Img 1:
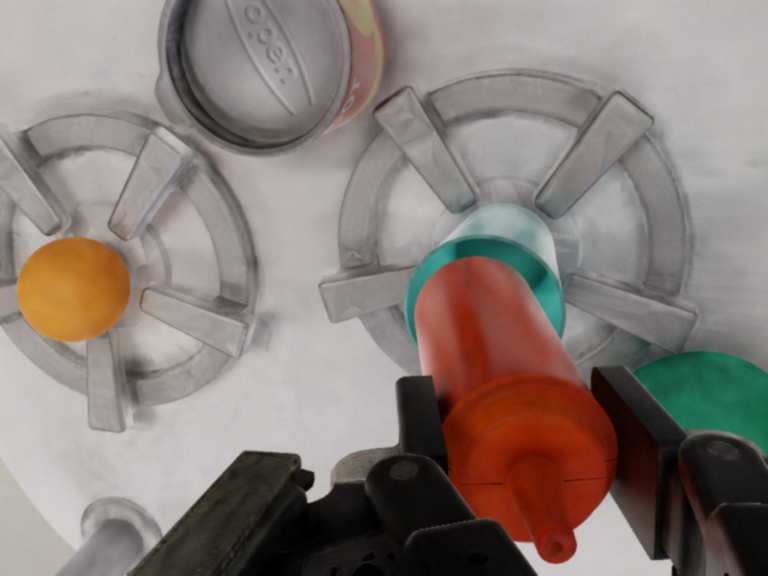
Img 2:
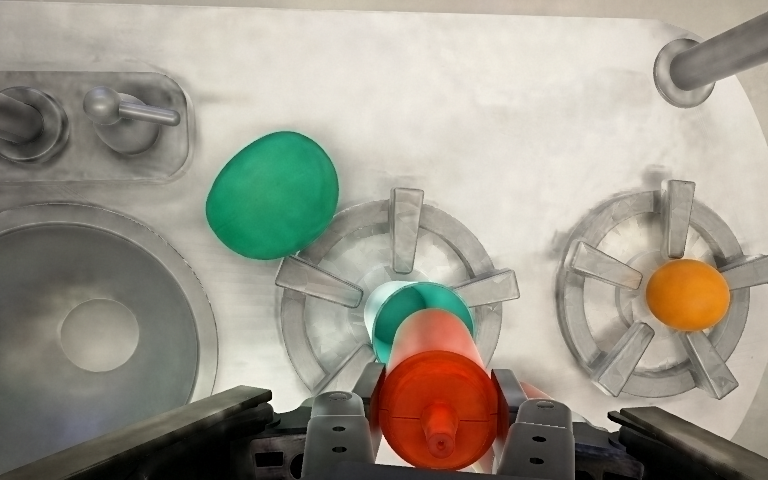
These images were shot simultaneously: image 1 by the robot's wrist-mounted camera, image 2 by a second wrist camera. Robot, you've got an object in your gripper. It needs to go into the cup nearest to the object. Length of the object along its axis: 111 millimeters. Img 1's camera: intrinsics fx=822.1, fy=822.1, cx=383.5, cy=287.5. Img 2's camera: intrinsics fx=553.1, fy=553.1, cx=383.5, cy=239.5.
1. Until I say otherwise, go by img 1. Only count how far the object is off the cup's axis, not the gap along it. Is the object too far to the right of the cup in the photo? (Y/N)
N

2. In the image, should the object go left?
No

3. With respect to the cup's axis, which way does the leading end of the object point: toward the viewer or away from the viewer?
Away

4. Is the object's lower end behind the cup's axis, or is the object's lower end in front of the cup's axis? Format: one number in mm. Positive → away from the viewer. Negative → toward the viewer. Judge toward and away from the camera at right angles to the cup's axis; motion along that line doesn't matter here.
-3

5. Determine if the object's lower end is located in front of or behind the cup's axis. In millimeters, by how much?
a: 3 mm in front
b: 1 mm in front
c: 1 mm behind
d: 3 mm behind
a

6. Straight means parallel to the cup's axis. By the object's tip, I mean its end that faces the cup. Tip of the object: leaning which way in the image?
Left

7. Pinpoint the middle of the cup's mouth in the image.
(483, 313)

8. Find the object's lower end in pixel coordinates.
(474, 313)

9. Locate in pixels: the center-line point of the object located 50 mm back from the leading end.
(499, 385)

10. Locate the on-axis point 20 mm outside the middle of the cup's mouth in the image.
(474, 338)

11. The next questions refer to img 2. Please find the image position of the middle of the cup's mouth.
(424, 335)

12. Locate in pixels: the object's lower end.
(432, 347)

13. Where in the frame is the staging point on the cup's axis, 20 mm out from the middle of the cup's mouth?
(436, 343)

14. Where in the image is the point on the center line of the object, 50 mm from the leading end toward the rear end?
(435, 378)

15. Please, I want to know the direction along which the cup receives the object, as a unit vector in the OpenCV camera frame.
[-0.17, -0.01, 0.99]

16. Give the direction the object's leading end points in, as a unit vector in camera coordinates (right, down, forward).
[0.07, -0.02, 1.00]

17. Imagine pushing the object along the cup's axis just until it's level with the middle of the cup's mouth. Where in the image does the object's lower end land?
(427, 342)

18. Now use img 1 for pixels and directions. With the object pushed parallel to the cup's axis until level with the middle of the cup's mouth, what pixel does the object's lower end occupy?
(478, 302)

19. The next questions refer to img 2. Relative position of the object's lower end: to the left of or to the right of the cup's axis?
Right
